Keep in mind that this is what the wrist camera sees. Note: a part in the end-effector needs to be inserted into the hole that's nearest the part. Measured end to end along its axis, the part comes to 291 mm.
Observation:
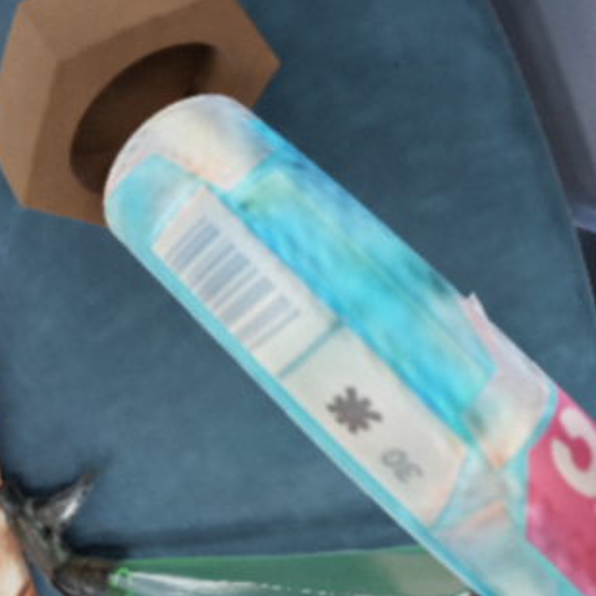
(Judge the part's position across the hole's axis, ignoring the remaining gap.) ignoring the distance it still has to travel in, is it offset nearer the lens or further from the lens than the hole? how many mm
further from the lens, 7.8 mm
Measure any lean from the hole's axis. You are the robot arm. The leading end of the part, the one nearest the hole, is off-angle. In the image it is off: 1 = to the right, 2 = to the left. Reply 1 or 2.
2
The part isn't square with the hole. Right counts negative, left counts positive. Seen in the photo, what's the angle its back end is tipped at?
-6°
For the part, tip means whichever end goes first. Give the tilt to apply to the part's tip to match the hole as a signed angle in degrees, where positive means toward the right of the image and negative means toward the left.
+6°
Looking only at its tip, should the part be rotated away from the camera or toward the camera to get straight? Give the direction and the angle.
Toward the camera, 7°
